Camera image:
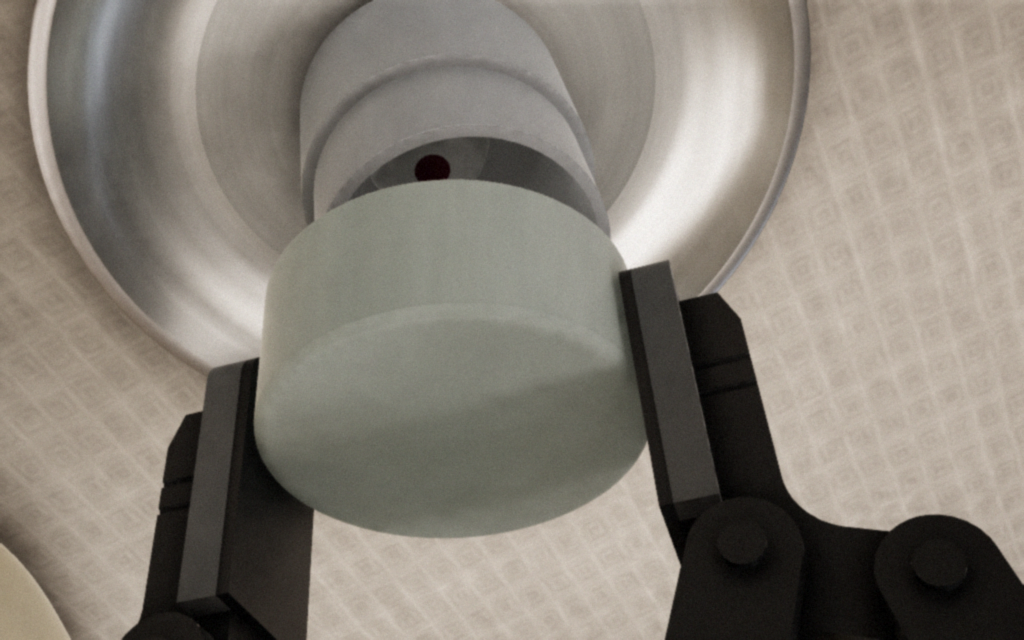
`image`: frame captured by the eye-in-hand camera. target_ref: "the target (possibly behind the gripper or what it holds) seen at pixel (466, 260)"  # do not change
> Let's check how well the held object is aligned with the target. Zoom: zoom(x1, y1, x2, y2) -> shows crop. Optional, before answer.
zoom(120, 0, 730, 610)
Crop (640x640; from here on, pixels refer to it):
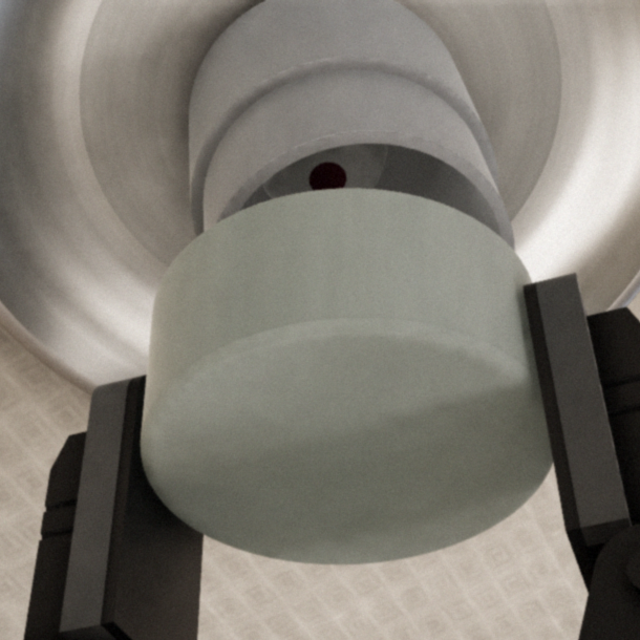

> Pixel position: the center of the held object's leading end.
(346, 327)

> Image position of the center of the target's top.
(363, 272)

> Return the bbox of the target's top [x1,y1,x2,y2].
[205, 131, 515, 396]

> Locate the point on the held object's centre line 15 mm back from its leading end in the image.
(350, 416)

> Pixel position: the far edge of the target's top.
(387, 392)

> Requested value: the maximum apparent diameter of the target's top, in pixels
312

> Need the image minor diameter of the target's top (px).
258

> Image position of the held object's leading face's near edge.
(309, 189)

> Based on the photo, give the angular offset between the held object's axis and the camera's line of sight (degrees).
49.4

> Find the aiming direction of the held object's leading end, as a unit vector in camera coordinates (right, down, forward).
[-0.07, -0.76, 0.64]

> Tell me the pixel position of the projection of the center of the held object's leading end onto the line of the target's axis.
(375, 326)

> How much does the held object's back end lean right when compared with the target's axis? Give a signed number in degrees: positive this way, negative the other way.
-6.9

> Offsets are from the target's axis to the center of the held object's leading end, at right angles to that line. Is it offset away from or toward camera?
Toward

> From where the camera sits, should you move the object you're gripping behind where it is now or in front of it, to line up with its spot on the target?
Behind

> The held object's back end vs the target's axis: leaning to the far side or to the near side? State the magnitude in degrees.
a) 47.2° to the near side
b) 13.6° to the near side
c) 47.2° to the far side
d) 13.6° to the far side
d
